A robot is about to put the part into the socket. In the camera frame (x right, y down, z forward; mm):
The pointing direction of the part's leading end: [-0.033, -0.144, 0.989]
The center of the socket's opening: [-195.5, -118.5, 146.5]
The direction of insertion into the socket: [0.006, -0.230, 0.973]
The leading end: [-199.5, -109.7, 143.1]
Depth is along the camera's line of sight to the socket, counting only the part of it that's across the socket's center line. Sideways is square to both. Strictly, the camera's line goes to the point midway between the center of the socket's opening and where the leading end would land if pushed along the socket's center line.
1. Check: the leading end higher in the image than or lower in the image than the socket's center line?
Lower
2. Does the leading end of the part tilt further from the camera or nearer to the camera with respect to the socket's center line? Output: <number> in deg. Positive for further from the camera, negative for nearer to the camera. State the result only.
0
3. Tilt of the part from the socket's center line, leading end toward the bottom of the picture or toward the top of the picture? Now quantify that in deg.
5 degrees down
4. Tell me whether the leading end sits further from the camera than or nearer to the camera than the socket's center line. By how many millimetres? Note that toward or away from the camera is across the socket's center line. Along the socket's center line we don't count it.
1 mm further
